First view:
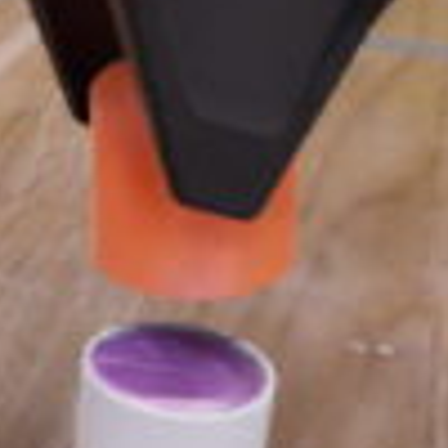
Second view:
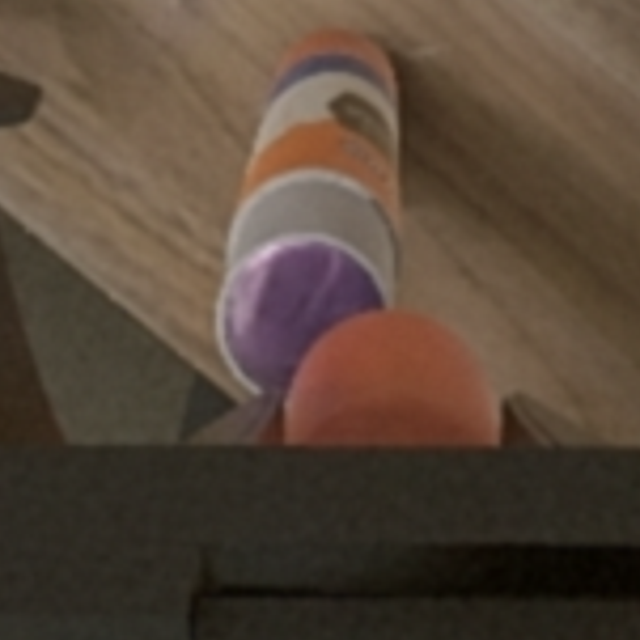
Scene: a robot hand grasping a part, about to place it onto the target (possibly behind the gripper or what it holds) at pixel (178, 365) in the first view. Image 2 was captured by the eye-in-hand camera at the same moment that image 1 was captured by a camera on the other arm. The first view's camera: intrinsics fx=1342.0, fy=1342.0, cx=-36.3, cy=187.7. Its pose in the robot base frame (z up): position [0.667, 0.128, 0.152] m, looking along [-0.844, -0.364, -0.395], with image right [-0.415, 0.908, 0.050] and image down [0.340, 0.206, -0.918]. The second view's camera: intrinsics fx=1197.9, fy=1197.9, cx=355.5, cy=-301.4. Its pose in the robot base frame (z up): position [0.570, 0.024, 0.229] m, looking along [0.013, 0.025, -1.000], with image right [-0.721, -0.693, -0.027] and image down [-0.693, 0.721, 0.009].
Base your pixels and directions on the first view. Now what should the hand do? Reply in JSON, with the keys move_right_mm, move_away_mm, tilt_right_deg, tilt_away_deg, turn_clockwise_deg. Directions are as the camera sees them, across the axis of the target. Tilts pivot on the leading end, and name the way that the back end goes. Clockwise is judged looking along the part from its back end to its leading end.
{"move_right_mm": 0.1, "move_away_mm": -13.9, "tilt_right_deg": 6, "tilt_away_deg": 3, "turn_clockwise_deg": 0}
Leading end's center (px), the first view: (192, 250)
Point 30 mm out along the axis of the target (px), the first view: (206, 148)
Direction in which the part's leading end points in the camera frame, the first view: [0.06, 0.91, 0.42]
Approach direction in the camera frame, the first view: [-0.05, 0.92, 0.39]
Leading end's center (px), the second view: (390, 418)
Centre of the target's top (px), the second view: (304, 322)
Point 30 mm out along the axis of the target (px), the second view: (286, 462)
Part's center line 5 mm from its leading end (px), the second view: (391, 437)
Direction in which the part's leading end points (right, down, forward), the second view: [0.02, 0.10, 0.99]
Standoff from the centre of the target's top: 9.8 mm
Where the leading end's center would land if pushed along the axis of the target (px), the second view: (390, 374)
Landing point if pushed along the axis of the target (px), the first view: (184, 315)

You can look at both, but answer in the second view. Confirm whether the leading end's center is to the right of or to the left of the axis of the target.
Right

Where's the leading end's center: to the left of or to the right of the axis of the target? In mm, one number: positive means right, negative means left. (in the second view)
+12.3
